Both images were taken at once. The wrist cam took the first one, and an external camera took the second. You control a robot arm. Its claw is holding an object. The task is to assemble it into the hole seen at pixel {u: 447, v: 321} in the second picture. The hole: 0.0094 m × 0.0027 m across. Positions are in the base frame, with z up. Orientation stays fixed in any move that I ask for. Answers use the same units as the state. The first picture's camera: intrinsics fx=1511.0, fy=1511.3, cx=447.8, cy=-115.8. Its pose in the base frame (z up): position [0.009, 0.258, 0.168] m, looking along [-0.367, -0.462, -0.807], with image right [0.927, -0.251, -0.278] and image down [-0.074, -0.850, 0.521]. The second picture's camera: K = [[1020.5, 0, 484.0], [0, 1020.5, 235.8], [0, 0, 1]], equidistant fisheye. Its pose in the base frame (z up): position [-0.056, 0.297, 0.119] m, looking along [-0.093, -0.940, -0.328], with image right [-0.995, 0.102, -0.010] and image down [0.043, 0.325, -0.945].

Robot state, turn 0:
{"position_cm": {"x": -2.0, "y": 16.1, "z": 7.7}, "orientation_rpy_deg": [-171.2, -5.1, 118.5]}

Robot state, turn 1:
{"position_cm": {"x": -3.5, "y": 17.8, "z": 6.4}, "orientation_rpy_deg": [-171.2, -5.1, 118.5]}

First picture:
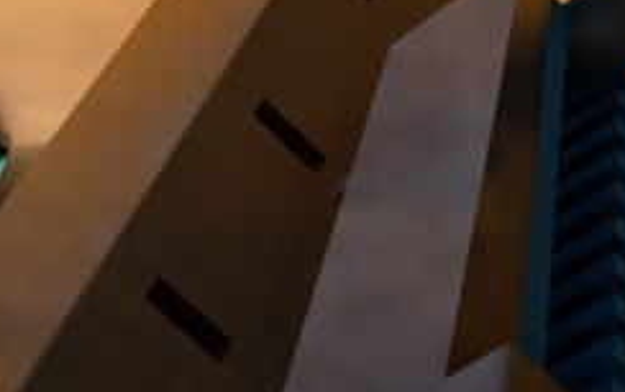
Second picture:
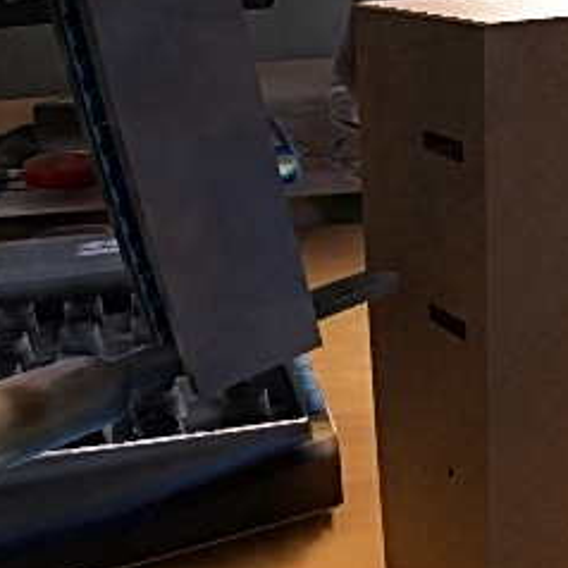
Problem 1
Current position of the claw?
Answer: {"x": -3.5, "y": 17.8, "z": 6.4}

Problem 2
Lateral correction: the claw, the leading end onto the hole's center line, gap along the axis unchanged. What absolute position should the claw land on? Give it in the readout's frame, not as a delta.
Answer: {"x": -3.9, "y": 18.5, "z": 5.9}

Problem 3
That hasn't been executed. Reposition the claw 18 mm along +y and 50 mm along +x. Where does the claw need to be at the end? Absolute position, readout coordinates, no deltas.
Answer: {"x": 1.5, "y": 19.6, "z": 6.4}

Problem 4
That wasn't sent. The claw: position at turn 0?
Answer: {"x": -2.0, "y": 16.1, "z": 7.7}
